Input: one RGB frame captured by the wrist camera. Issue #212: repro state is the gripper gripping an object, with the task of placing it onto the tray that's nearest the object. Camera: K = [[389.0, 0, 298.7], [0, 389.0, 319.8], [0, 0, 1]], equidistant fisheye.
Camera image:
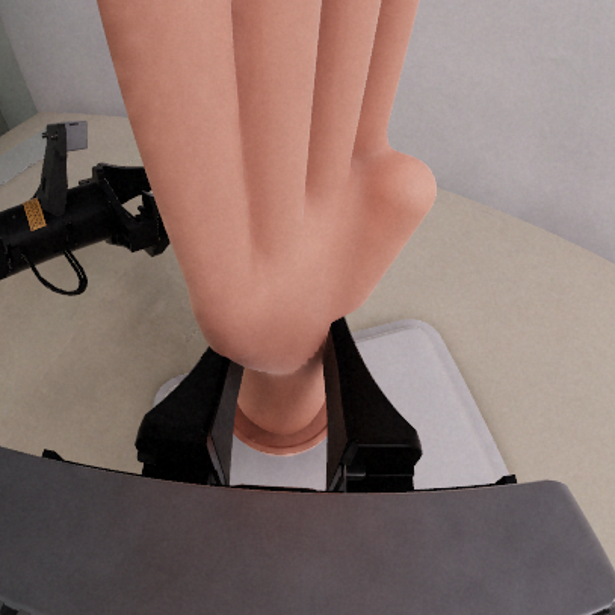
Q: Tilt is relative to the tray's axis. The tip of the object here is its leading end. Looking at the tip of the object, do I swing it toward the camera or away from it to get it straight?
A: Toward
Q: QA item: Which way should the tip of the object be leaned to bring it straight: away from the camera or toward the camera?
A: The tip should be leaned 17.3° toward the camera.
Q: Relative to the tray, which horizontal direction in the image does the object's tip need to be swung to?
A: Right
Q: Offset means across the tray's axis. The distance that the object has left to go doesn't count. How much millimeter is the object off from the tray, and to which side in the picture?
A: 14 mm to the left
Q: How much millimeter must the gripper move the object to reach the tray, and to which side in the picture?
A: 14 mm to the right
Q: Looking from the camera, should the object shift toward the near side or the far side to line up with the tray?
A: Near side
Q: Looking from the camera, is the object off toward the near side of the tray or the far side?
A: Far side
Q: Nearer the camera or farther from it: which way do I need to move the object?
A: Nearer the camera.
